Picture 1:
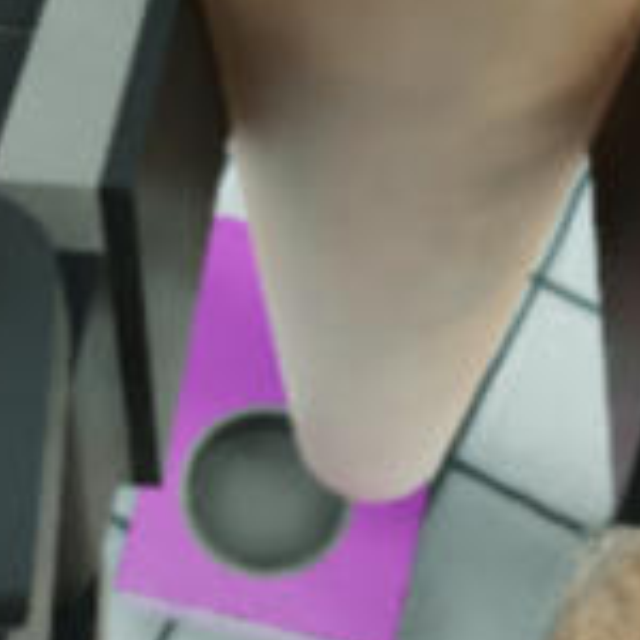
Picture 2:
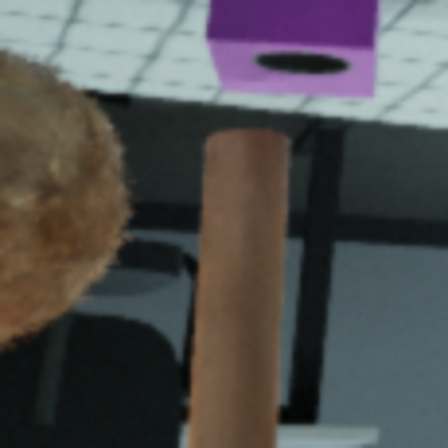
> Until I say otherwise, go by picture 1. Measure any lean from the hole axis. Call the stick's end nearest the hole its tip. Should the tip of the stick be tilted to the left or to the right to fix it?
The tip should be tilted to the left.
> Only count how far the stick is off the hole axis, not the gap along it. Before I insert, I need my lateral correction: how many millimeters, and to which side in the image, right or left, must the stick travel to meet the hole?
18.3 mm, left
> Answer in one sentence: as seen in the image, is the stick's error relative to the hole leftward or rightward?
Its error is rightward.
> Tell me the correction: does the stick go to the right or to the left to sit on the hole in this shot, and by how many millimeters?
To the left, 18.3 millimeters
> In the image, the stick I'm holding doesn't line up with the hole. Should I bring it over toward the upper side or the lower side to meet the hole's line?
lower
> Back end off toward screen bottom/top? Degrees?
Toward screen bottom, 4°
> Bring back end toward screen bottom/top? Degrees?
Toward screen top, 4°
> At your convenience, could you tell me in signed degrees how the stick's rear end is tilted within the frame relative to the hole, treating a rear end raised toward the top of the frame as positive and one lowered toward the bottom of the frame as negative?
-4°
